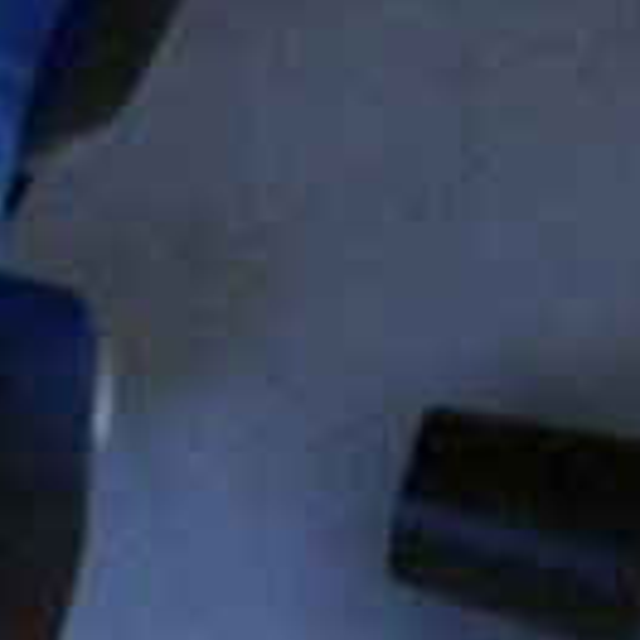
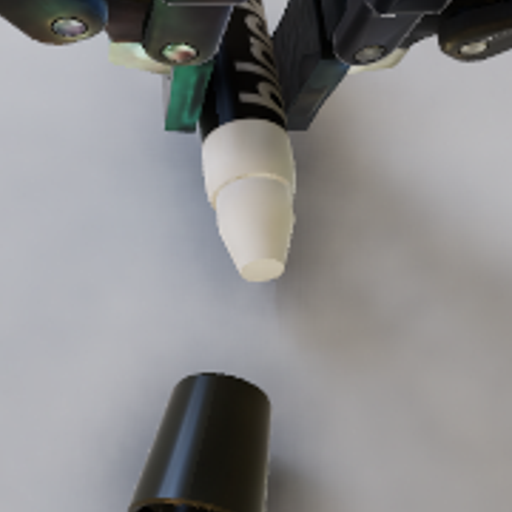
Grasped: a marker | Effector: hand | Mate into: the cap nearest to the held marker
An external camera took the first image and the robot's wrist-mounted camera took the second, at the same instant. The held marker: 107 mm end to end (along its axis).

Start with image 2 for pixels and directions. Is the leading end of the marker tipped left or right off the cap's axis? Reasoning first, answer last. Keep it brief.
Leading end at (262, 270)
50 mm back along its center line: (234, 73)
If it were straight, that would be at (286, 106)
The difference has a component of 55.1 px left
At about 4.43 px/mm, that's 55.1 / 4.43 = 12.4 mm
Its back end leans asin(12.4 / 50) = 14° that way, so its leading end points right
So: right

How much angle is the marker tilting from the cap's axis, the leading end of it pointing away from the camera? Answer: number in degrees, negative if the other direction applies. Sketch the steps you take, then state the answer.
Leading end at (262, 270)
50 mm back along its center line: (234, 73)
If it were straight, that would be at (286, 106)
The difference has a component of 30.7 px toward the camera
At about 3.6 px/mm, that's 30.7 / 3.6 = 8.5 mm
Its back end leans asin(8.5 / 50) = 10° that way, so its leading end points away from the camera
So: 10

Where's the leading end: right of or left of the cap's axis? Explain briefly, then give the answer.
Leading end at (262, 270), cap at (221, 400)
Gap along the axis ≈ 28.0 mm
Pushed straight in, it lands at (238, 402)
Its miss has a component of 16.6 px right
Scale that way ≈ 6.29 px/mm
Offset = 16.6 / 6.29 = 2.6 mm
So: right
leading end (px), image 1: (110, 393)
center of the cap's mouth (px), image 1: (408, 493)
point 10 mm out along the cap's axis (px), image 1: (298, 467)
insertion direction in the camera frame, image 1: [0.96, 0.24, -0.10]
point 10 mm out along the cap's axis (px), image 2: (232, 349)
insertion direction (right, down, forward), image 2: [-0.26, 0.68, -0.68]
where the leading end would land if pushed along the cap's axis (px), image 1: (416, 465)

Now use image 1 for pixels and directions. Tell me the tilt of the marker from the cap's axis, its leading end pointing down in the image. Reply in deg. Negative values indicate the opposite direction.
-8
